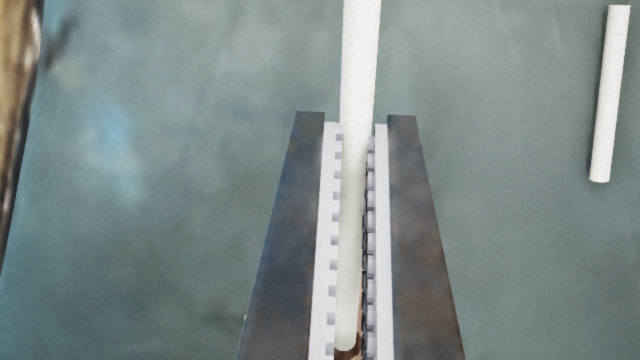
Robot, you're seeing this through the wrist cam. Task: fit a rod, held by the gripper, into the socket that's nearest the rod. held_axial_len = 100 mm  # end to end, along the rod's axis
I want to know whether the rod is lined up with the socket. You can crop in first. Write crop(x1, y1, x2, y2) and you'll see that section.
crop(260, 220, 400, 360)
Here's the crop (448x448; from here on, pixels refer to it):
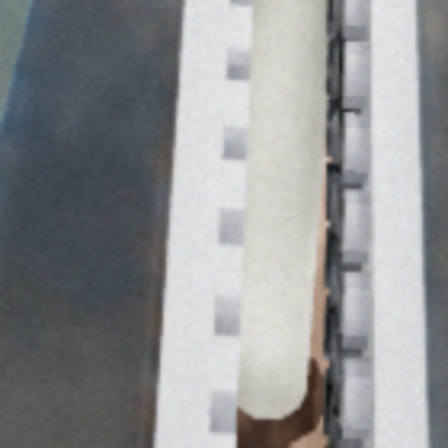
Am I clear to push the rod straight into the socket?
Yes. It's lined up and straight, so push it straight in.
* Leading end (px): (267, 388)
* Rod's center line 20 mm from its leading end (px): (278, 193)
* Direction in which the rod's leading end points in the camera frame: [-0.01, 0.78, 0.63]
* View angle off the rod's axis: 37°
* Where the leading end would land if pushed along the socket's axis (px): (267, 395)
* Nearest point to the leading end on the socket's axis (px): (261, 384)
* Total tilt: 1°
